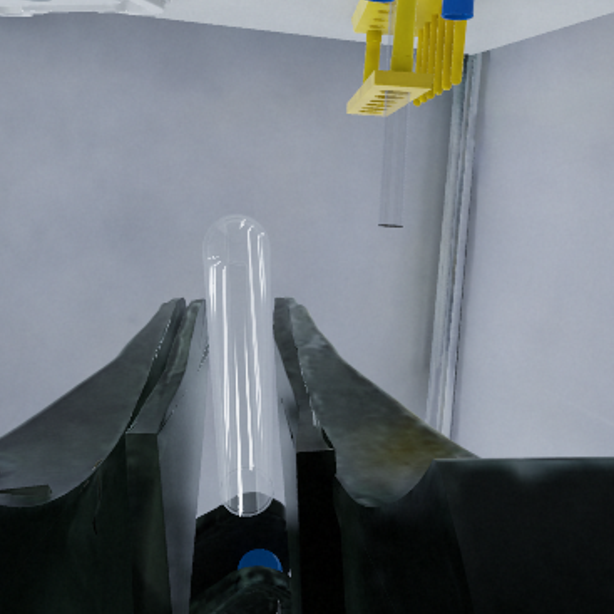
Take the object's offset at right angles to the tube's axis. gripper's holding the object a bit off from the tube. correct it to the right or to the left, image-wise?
to the left
